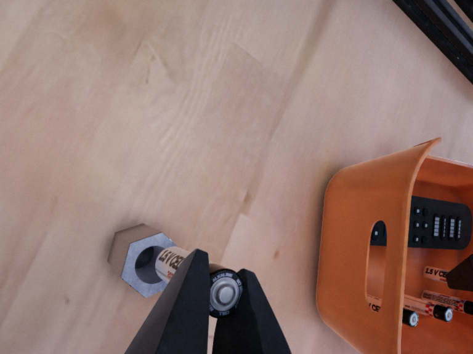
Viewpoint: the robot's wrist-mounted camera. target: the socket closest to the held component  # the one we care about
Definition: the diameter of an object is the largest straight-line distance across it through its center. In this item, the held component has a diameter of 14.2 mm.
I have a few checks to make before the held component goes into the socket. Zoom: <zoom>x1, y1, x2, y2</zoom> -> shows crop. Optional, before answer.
<zoom>130, 190, 250, 310</zoom>
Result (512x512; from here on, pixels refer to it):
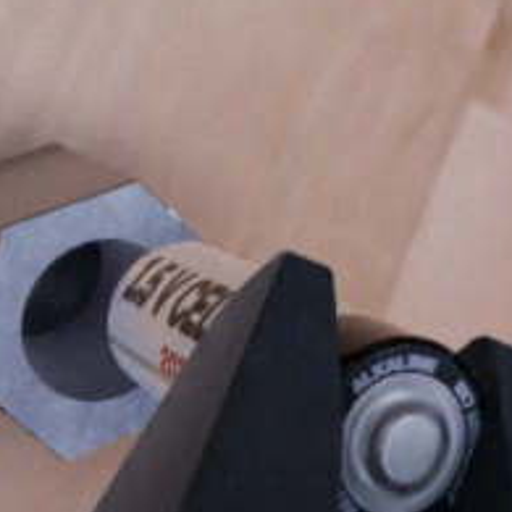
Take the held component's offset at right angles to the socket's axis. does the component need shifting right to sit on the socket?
no
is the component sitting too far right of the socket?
yes
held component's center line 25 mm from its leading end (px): (273, 370)
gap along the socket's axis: 16.2 mm
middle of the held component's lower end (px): (178, 315)
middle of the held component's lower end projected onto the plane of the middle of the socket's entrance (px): (128, 283)
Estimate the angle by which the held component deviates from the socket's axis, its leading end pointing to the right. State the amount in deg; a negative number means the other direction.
1
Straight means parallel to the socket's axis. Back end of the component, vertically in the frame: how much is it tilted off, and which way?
2°, up
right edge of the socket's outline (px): (180, 310)
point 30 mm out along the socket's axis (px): (199, 393)
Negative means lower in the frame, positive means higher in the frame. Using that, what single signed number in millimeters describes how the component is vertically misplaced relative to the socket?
+3.6 mm
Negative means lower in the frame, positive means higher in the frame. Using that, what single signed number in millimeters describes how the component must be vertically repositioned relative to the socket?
-3.6 mm
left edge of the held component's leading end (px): (105, 324)
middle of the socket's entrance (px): (102, 320)
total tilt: 2°
